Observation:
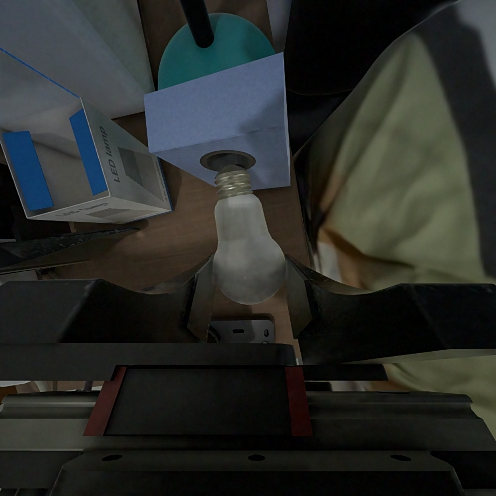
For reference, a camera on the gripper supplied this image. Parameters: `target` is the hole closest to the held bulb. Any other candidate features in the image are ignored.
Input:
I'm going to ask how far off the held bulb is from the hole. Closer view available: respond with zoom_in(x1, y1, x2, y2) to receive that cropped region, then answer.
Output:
zoom_in(130, 140, 340, 350)
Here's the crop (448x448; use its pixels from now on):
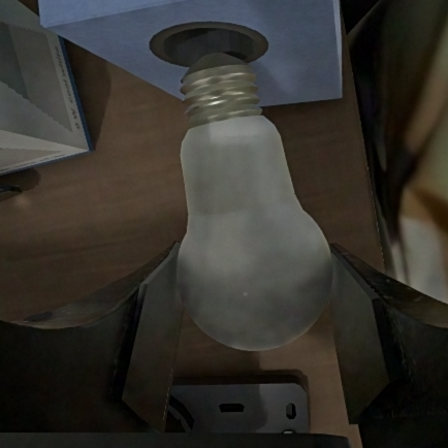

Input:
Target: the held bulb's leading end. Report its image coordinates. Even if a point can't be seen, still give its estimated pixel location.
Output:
(213, 56)

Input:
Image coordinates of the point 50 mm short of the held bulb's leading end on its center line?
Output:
(241, 204)

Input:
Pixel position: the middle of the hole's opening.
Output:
(209, 48)

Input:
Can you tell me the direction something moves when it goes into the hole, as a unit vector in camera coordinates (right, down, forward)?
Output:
[-0.04, -0.99, -0.10]

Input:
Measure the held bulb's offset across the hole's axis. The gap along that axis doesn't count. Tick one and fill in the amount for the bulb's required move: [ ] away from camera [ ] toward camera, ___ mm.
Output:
Toward camera, 1.6 mm

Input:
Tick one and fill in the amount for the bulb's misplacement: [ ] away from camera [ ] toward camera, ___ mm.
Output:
Away from camera, 1.6 mm

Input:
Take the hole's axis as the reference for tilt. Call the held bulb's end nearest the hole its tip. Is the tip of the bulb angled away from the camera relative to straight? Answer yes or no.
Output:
no

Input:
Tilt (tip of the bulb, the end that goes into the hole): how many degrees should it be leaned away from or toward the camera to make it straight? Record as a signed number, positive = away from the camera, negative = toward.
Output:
6°

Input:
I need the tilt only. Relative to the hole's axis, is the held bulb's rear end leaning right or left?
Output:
Right

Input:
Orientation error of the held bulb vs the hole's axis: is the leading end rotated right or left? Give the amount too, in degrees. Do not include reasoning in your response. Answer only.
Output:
Left, 9 degrees

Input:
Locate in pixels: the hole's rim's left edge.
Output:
(161, 49)

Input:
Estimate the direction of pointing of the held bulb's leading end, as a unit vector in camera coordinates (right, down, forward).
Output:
[-0.18, -0.96, -0.21]

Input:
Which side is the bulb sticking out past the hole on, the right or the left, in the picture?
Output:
right

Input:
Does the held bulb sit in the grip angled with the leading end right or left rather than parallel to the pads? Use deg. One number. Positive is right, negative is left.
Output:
-11

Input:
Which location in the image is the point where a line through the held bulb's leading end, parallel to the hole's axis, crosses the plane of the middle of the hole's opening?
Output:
(212, 50)
